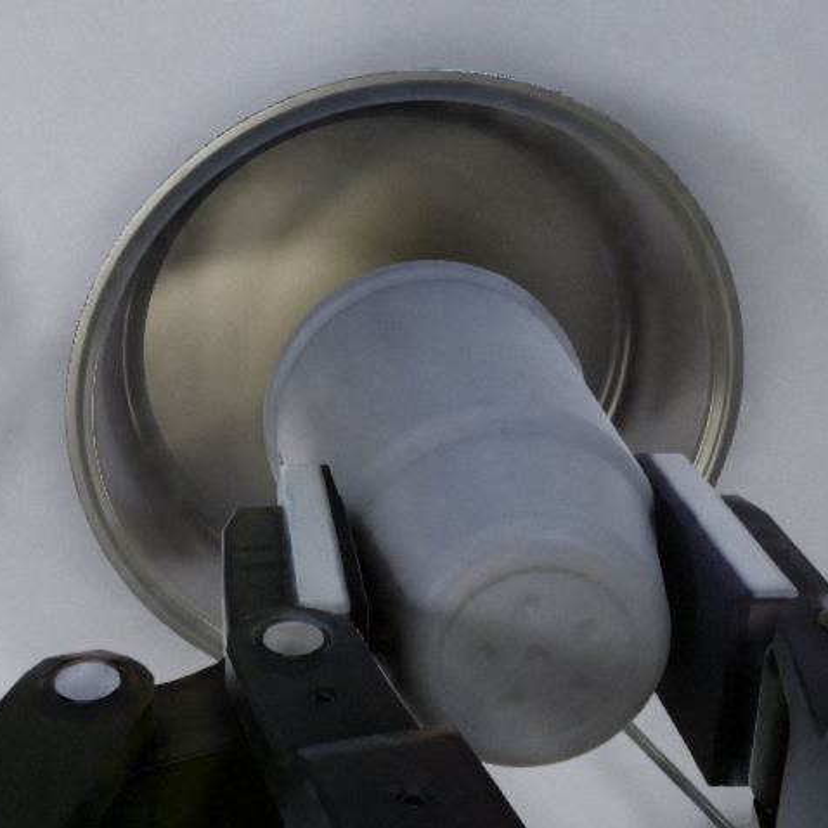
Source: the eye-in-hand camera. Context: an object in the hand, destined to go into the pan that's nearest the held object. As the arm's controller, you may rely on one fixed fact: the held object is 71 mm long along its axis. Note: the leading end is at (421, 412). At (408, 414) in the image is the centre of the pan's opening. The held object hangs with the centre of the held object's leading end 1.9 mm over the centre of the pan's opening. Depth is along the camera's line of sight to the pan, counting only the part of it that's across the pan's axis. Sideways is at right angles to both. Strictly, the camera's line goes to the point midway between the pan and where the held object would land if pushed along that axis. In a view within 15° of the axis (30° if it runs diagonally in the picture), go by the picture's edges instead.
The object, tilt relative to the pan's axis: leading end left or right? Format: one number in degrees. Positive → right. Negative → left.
0
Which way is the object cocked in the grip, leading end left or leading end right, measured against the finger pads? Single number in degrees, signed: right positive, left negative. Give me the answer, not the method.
0
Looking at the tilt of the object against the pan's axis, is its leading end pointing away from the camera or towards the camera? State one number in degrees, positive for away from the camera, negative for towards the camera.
+5
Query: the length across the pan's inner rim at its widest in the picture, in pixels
650 px
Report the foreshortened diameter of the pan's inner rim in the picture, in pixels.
577 px
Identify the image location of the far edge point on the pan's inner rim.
(524, 652)
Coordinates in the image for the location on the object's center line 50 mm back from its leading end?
(492, 564)
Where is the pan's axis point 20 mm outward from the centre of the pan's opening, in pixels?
(437, 475)
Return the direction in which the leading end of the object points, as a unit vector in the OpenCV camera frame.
[-0.03, -0.34, 0.94]
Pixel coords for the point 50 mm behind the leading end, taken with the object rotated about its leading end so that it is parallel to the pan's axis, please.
(510, 592)
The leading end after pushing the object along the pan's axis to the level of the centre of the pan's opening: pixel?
(418, 407)
